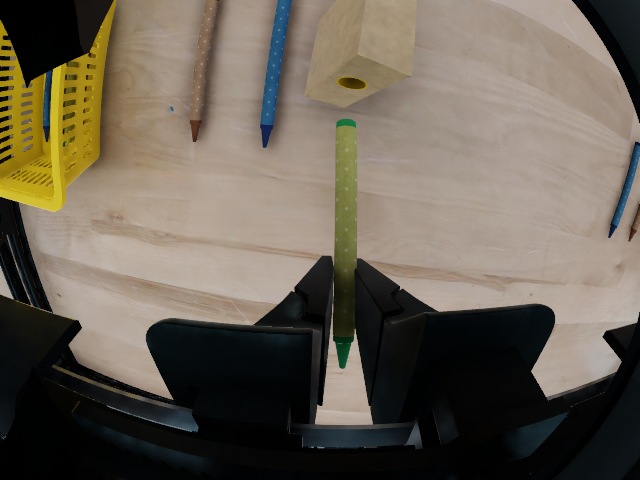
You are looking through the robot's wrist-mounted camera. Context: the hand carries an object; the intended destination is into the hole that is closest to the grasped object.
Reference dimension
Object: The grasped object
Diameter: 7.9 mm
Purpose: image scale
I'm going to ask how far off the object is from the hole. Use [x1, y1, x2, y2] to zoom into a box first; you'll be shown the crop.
[300, 70, 450, 220]
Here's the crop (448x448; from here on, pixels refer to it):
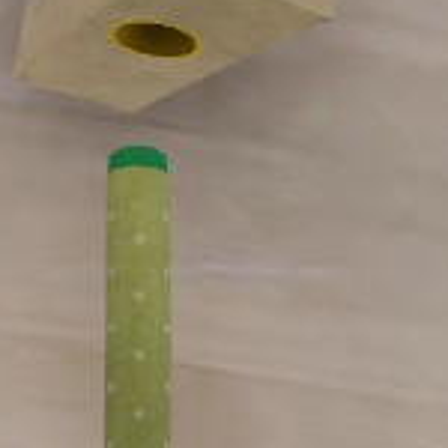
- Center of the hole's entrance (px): (155, 40)
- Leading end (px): (137, 156)
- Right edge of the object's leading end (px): (167, 157)
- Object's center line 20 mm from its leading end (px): (138, 308)
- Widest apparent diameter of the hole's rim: 84 px
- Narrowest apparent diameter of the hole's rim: 32 px
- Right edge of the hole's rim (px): (196, 47)
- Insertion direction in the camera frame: [0.16, -0.98, -0.13]
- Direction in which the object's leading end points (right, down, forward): [0.02, -1.00, 0.02]
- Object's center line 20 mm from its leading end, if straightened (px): (113, 310)
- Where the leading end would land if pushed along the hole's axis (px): (155, 40)
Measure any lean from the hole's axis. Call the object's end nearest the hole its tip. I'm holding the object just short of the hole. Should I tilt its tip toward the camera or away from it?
Toward the camera.
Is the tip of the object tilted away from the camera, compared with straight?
Yes
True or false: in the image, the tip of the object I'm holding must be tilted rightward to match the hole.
True
